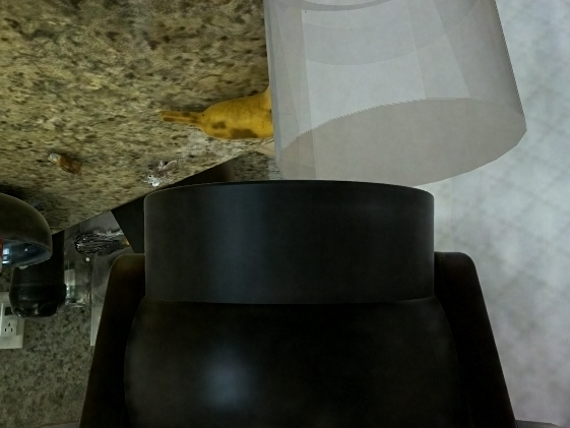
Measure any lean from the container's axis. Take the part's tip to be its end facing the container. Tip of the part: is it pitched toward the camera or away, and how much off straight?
Toward, 9.4°

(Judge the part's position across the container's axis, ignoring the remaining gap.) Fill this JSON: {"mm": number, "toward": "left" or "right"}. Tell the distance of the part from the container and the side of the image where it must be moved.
{"mm": 19, "toward": "right"}

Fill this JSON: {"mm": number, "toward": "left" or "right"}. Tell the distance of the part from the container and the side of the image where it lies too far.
{"mm": 19, "toward": "left"}

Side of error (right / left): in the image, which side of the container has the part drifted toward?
Left

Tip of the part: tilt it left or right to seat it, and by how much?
Left by 5.6°

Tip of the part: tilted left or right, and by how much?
Right by 5.6°
